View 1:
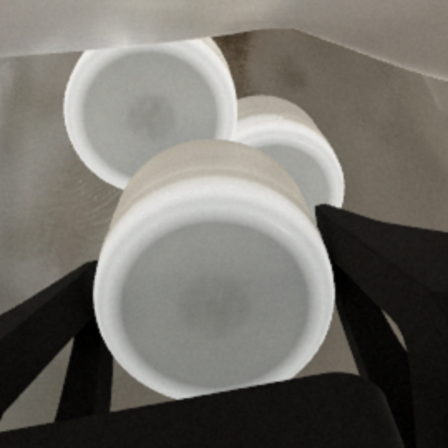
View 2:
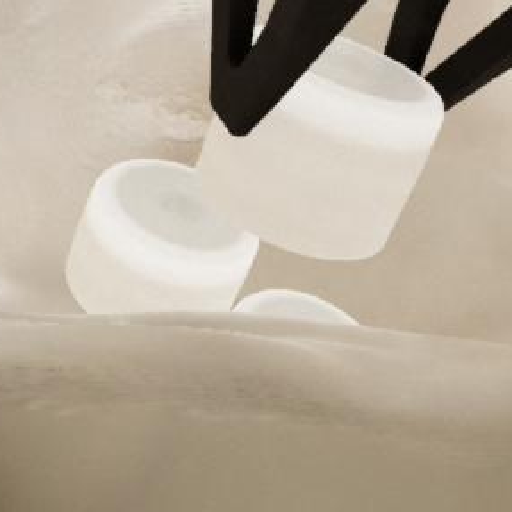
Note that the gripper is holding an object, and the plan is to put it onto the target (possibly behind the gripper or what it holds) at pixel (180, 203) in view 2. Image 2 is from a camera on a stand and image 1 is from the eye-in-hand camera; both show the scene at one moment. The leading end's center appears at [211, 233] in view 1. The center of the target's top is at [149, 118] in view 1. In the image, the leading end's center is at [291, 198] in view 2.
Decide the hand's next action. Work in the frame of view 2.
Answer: Tilt the object's tail end 3° right and 3° to the near side, pivoting on its leading end. Shift the object 27.9 mm left and 14.0 mm to the far side. Then slide it straight on.
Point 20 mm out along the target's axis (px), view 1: [144, 140]
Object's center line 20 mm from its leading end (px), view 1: [213, 266]
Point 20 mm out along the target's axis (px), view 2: [202, 148]
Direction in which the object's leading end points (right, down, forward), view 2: [-0.31, 0.85, 0.43]
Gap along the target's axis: 24.5 mm
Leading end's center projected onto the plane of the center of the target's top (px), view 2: [257, 267]
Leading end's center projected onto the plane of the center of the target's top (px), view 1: [208, 196]

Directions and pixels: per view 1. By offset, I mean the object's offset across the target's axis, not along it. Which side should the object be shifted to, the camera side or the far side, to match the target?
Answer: The camera side, 24.7 mm.

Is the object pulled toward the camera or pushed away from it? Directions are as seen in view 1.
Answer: pushed
